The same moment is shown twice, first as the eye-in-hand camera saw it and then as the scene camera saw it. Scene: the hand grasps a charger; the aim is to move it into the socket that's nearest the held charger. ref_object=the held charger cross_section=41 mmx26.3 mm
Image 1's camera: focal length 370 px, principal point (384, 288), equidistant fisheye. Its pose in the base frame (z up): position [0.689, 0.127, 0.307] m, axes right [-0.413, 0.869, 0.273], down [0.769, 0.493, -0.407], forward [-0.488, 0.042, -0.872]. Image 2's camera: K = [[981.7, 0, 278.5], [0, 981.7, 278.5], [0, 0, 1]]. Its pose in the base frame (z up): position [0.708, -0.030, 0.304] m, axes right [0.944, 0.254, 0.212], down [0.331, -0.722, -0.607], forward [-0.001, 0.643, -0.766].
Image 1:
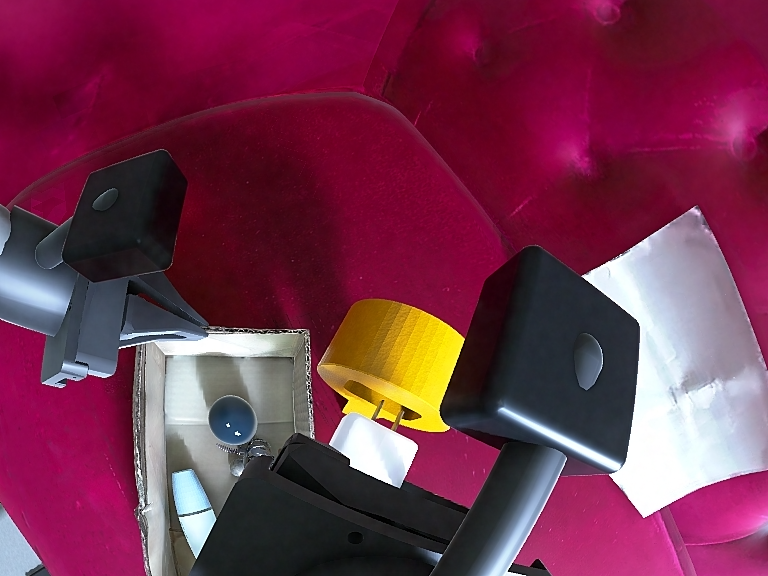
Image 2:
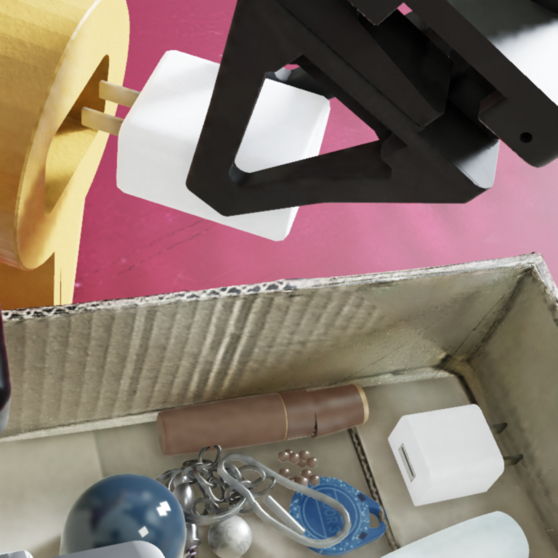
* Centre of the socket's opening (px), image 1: (381, 401)
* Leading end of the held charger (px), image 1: (392, 406)
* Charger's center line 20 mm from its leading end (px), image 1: (376, 438)
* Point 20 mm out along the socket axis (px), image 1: (366, 432)
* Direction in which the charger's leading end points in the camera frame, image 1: [0.41, -0.74, 0.54]
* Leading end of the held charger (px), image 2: (90, 101)
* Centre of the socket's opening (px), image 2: (77, 134)
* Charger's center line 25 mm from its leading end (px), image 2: (174, 128)
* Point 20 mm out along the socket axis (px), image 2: (143, 157)
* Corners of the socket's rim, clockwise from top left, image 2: (111, 45), (103, 123), (43, 225), (46, 147)
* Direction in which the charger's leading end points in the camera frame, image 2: [-0.95, -0.31, 0.06]
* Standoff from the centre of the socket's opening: 0.002 m
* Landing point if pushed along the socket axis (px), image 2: (85, 100)
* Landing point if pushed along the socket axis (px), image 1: (393, 403)
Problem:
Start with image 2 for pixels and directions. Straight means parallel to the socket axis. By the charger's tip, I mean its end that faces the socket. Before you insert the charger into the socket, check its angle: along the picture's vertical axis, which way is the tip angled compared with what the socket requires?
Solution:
Down
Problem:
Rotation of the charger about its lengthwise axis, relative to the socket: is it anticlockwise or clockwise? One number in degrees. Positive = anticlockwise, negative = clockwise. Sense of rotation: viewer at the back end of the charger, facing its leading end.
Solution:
-1
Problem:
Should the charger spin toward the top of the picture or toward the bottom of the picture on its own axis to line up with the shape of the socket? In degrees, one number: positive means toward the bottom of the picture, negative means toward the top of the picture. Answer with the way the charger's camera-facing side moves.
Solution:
+1
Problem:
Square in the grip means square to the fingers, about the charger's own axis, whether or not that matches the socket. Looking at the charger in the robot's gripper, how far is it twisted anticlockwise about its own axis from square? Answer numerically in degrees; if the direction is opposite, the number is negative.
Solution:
+2
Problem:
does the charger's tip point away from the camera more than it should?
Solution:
yes
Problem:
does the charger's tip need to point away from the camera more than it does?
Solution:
no
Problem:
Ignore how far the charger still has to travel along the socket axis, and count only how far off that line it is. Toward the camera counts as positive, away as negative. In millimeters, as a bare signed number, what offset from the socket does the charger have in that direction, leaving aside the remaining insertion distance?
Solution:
3
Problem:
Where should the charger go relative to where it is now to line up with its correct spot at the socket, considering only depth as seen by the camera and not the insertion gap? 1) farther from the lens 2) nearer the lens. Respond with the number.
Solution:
1
